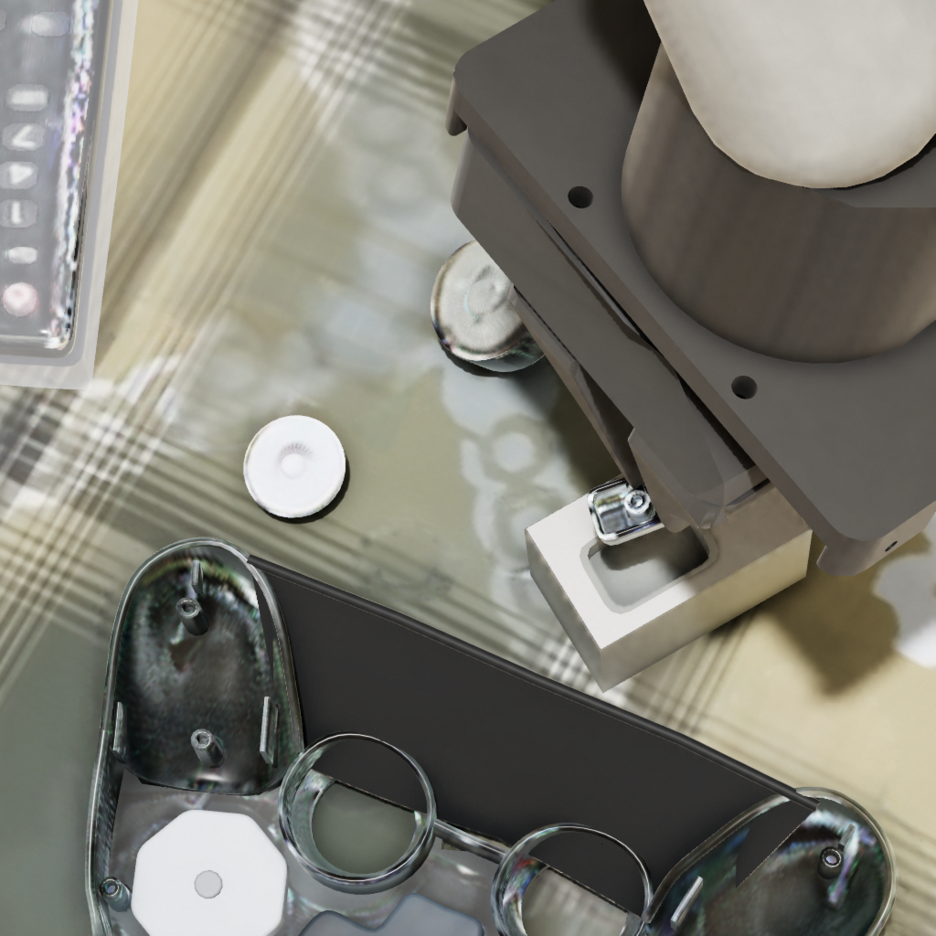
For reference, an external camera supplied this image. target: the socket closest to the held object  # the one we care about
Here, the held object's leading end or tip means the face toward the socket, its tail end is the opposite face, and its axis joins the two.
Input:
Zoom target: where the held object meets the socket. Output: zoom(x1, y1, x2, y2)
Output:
zoom(550, 440, 780, 670)
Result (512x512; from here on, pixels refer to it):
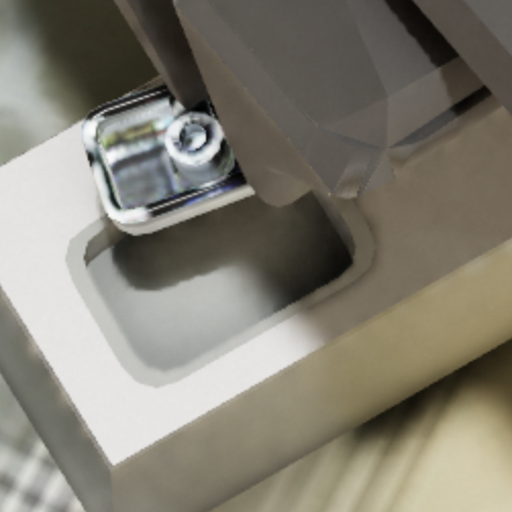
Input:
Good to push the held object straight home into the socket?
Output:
Not yet. Swing the held object's tail end 8.0 deg right and 4.1 deg to the far side, pivoting on its leading end. Roll it 12.7 deg counterclockwise, as seen from its tail end. Move the held object 1.8 mm to the near side. Then push it straight in.
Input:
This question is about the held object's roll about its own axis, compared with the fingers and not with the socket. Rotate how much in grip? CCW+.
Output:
+20.0°
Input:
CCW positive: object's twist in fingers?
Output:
-20.0°
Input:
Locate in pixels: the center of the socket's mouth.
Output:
(217, 251)
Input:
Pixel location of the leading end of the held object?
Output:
(209, 148)
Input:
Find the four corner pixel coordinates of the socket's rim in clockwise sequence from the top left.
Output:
(66, 244), (282, 122), (370, 259), (152, 383)
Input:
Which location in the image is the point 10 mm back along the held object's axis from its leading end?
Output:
(191, 118)
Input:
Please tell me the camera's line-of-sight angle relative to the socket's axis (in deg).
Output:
17.9
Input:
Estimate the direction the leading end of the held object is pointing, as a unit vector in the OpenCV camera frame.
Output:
[0.20, 0.26, 0.94]
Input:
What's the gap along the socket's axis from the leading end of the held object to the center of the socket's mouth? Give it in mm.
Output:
22.9 mm
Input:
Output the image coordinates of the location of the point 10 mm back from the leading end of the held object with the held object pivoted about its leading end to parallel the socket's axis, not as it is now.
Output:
(208, 109)
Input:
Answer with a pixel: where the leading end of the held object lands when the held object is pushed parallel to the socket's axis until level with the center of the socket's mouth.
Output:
(211, 232)
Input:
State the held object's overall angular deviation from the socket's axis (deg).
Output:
9.0
